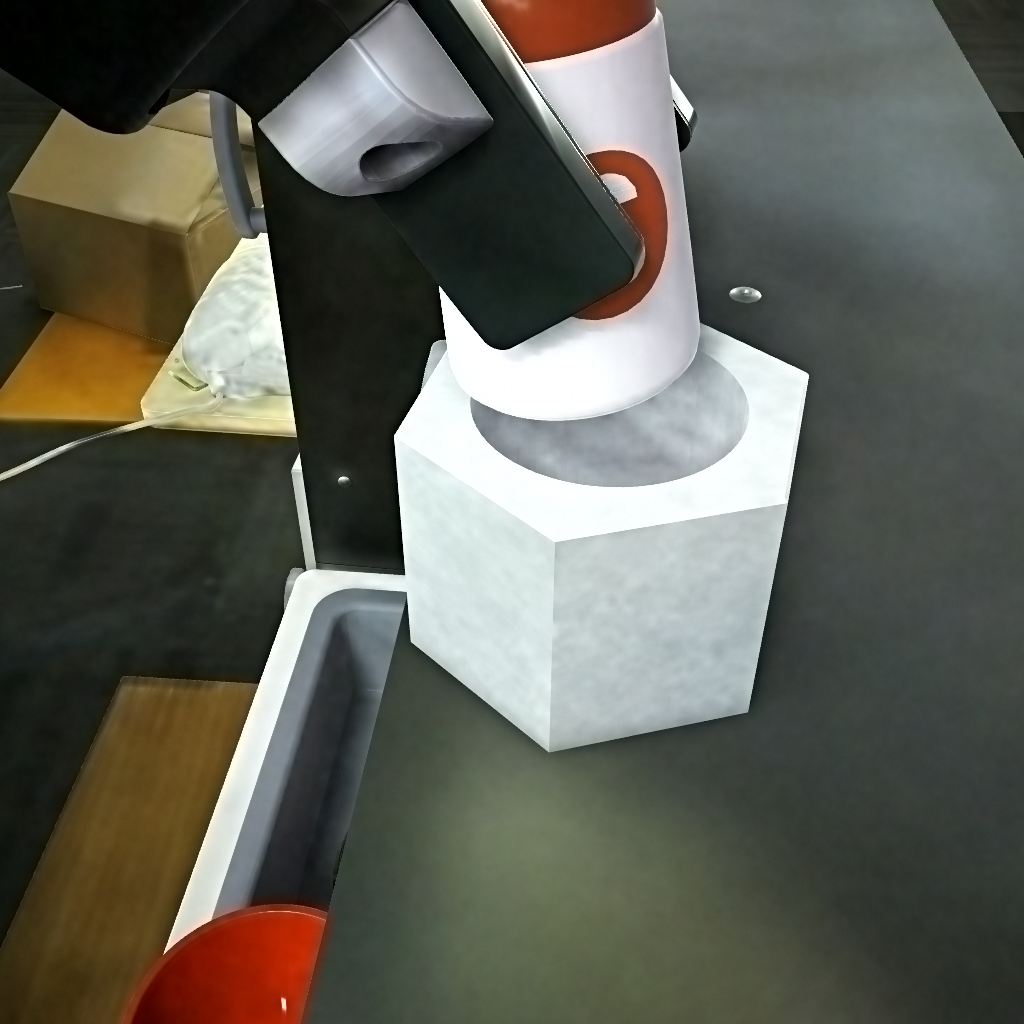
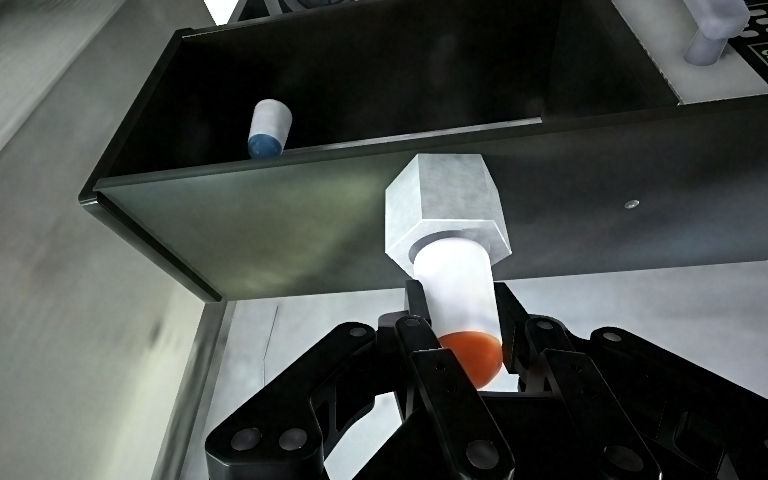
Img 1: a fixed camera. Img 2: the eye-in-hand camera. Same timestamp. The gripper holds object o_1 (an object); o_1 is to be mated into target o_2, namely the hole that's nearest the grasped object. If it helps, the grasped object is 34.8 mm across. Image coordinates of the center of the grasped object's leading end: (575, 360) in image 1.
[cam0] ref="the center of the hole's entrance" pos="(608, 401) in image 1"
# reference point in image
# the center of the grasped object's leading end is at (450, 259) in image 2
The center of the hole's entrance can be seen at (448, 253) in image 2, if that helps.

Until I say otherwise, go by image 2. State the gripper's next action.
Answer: Swing the object's tail end 8.0° away from the camera, pivoting on its leading end. Move the object 5 mm away from the camera. Then push it straight in.
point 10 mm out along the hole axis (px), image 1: (612, 340)
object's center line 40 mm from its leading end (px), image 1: (540, 72)
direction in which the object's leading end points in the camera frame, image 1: [0.14, 0.79, 0.60]
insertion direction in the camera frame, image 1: [0.00, 0.77, 0.64]
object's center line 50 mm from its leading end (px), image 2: (465, 360)
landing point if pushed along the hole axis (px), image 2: (448, 248)
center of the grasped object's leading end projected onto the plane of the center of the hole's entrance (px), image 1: (574, 398)
